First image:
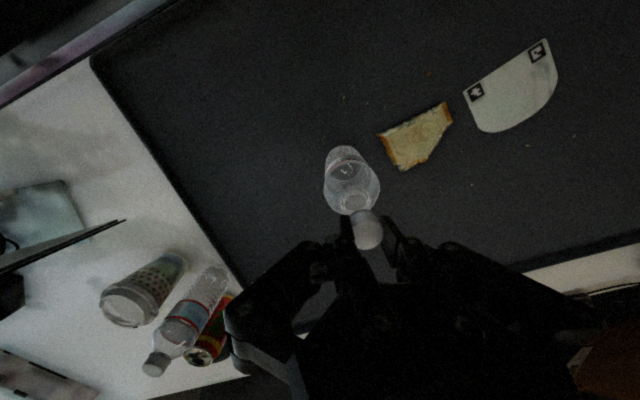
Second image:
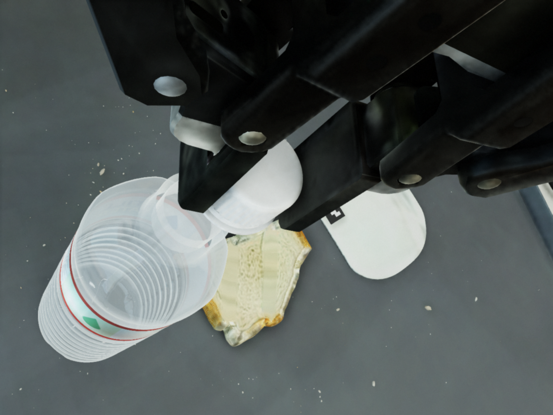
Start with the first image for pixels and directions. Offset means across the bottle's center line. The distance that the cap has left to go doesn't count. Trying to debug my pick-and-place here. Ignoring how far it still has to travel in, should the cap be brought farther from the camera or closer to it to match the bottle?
Closer
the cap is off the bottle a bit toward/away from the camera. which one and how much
away, 4.7 mm
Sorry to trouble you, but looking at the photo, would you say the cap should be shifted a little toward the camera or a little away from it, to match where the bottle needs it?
toward
